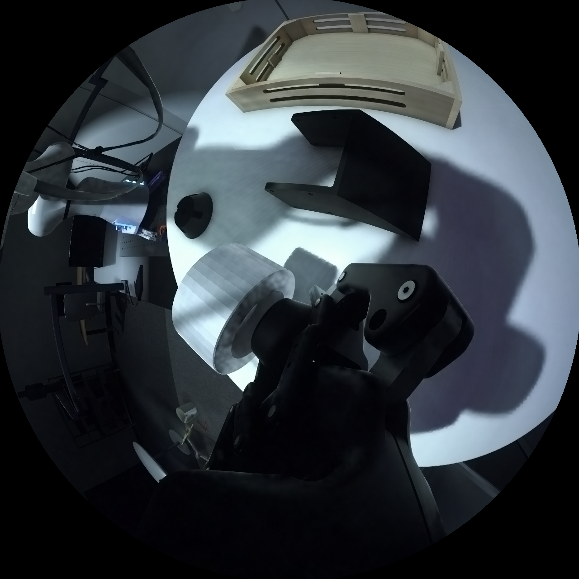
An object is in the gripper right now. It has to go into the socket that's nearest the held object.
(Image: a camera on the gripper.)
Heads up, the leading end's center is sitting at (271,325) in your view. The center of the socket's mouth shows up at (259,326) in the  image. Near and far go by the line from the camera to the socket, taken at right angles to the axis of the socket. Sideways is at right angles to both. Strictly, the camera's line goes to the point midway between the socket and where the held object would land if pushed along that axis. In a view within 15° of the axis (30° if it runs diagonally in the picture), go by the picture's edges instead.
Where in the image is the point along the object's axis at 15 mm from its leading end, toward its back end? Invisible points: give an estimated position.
(287,336)

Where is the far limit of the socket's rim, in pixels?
(269,332)

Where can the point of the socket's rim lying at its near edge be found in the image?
(245,316)

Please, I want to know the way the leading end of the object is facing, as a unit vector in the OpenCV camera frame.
[-0.81, -0.46, 0.36]

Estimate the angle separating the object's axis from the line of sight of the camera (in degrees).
70 degrees

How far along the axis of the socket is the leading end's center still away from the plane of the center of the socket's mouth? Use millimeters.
5 mm

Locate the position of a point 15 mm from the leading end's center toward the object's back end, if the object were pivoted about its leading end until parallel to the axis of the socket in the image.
(287,336)

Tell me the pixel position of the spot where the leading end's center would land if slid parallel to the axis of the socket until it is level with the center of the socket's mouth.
(266,322)

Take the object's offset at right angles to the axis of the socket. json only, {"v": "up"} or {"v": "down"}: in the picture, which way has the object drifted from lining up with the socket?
{"v": "up"}

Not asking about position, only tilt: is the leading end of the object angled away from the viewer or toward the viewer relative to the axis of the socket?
away

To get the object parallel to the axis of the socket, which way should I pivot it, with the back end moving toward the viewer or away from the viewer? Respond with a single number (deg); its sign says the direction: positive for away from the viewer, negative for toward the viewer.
3

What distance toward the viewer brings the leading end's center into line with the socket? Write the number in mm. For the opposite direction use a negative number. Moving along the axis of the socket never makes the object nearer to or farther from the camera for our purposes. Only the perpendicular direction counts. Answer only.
6

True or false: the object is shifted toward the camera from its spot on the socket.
False
